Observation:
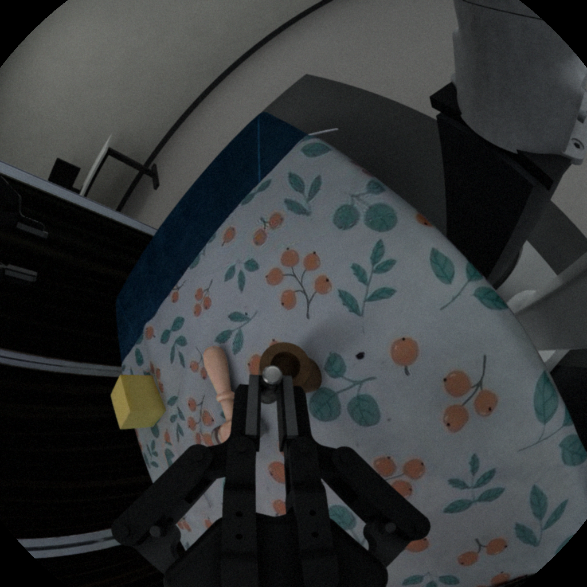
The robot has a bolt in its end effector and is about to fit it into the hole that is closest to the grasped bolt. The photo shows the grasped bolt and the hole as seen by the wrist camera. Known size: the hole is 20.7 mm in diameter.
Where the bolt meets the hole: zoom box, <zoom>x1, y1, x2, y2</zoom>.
<zoom>200, 300, 360, 460</zoom>
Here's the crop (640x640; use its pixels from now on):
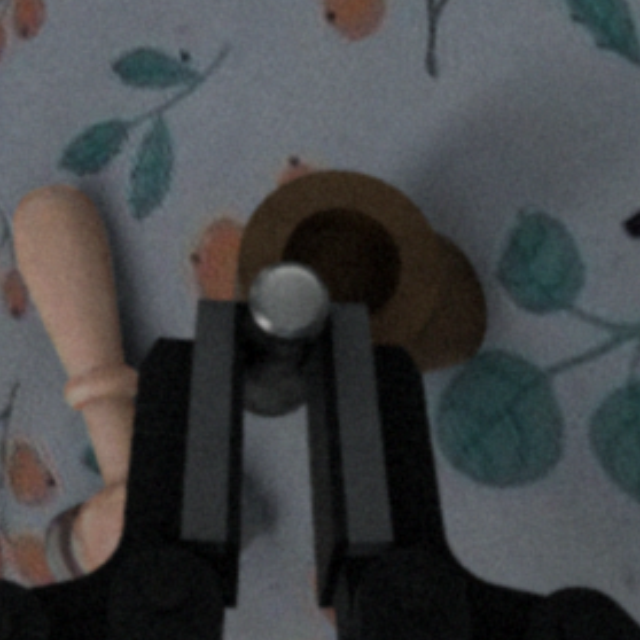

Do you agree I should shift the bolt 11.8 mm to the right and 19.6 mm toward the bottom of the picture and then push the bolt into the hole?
Not yet. That move goes the wrong way. Move the bolt 11.8 mm to the right and 19.6 mm toward the top of the picture. Then push it straight in.

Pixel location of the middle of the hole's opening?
[342, 264]

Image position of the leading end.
[270, 370]

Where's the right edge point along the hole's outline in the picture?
[401, 267]

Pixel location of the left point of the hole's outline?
[281, 260]

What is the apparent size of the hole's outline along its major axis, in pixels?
121 px

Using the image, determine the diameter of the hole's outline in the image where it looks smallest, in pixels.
113 px

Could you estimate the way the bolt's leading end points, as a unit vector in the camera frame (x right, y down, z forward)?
[-0.14, 0.53, 0.83]

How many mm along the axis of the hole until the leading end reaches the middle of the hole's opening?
1.5 mm

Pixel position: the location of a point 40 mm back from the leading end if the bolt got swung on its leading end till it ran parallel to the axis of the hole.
[290, 316]

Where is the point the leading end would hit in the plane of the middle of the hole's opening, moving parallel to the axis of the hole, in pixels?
[269, 372]

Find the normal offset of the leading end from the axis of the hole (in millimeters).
22.9 mm
